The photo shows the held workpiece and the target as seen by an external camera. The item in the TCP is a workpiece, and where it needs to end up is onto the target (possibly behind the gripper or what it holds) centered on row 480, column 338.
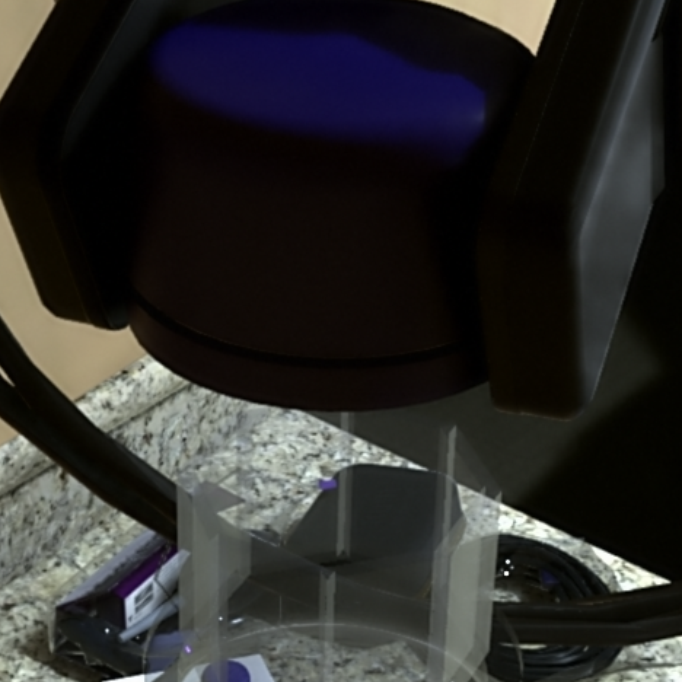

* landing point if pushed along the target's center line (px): [328, 494]

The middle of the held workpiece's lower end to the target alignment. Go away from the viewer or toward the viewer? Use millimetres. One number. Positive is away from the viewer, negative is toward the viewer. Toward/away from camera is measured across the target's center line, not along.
2

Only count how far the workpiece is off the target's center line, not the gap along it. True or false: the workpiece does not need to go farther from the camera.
False
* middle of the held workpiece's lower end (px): [333, 303]

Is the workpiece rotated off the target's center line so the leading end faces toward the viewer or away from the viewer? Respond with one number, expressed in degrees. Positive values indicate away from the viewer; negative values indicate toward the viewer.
-1
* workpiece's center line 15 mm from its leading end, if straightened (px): [339, 118]
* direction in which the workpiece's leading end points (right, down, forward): [-0.02, 0.87, 0.49]
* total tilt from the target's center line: 1 degree
